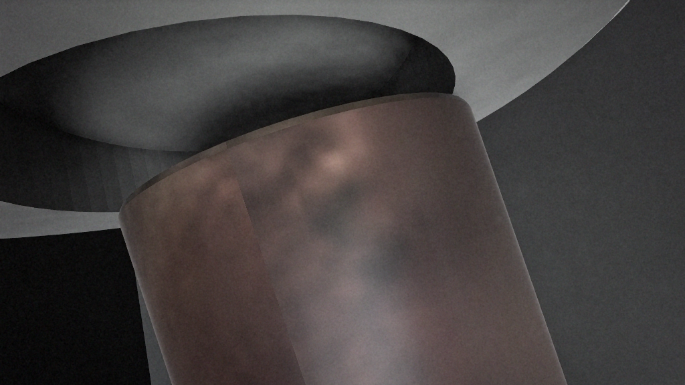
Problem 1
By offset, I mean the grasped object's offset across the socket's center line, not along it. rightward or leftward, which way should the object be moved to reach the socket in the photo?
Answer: leftward
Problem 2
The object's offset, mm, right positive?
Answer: 9.6 mm
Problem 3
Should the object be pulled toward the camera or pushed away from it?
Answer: pulled
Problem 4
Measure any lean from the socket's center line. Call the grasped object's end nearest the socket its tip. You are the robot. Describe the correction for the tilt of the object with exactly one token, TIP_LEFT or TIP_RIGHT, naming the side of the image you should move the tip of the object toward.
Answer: TIP_RIGHT
